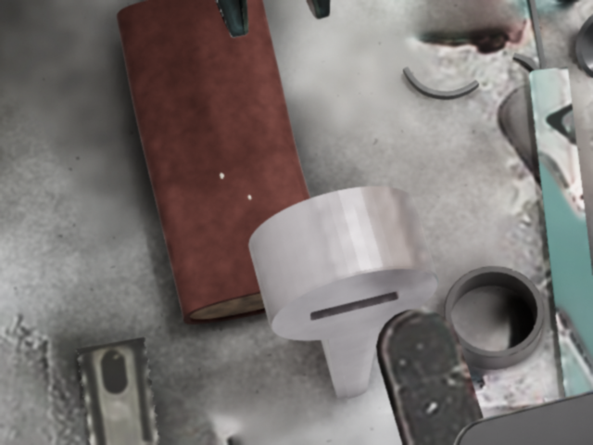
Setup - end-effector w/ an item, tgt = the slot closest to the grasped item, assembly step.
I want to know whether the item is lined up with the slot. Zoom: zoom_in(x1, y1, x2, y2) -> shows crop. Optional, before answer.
zoom_in(270, 145, 570, 445)
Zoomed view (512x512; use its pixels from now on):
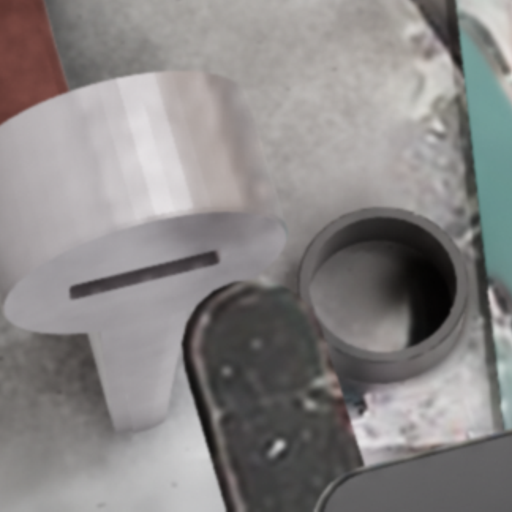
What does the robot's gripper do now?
Turn the item 3° clockwise, as seen from its tail end. Shift the item 11.5 mm to the left and 3.5 mm toward the viewer. Then guide it straight in.
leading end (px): (233, 285)
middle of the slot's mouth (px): (145, 274)
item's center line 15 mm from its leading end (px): (263, 382)
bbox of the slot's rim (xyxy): [69, 248, 221, 300]
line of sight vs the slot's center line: 71°
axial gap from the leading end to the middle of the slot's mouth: 3.9 mm
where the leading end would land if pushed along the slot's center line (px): (226, 260)
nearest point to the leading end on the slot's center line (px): (152, 300)
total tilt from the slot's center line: 2°
